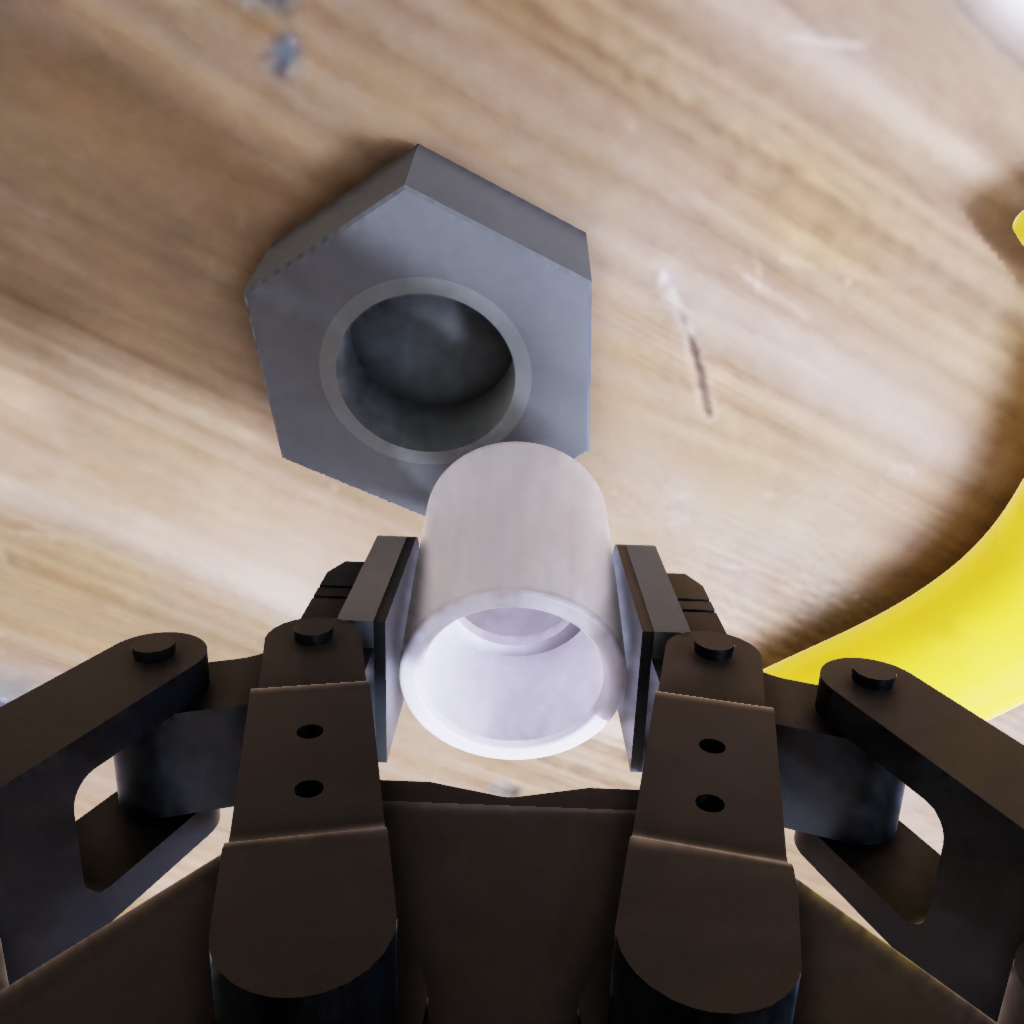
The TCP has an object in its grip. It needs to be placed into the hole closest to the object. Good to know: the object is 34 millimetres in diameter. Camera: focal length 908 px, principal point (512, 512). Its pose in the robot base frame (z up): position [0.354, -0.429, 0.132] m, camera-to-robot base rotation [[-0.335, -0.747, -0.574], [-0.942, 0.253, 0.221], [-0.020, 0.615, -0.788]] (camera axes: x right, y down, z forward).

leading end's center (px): (516, 519)
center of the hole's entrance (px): (425, 377)
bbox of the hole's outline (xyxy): [336, 293, 515, 451]
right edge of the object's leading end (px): (605, 528)
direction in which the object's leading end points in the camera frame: [0.02, -0.54, 0.84]

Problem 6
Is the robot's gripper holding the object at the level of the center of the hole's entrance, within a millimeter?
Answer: no
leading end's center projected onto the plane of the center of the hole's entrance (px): (518, 454)
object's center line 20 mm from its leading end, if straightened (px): (514, 592)

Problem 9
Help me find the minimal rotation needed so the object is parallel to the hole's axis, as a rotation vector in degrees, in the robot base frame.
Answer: [-2, -5, 0]

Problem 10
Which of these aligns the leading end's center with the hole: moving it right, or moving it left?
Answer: left

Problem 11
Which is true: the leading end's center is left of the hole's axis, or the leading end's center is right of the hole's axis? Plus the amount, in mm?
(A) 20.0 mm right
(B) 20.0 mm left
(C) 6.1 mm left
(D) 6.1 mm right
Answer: A

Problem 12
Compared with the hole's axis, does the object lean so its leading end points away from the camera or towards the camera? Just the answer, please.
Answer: away

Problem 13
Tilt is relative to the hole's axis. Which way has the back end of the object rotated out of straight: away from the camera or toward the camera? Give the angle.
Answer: Toward the camera, 5.0°

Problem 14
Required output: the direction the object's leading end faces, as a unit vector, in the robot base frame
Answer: [-0.08, 0.03, -1.00]

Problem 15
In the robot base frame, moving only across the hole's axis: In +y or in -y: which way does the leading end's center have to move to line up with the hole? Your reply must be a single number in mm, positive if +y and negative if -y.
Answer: 11.0

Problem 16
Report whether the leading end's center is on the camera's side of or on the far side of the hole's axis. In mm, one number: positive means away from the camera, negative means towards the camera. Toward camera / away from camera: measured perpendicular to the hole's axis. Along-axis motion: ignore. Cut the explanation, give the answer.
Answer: 15.8

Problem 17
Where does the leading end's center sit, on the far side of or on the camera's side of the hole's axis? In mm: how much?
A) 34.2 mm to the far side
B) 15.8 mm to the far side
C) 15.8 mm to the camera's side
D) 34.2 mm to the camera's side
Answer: B

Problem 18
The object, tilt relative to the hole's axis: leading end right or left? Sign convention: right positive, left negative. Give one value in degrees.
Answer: 0.4

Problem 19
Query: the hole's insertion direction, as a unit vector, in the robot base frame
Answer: [0.00, 0.00, -1.00]
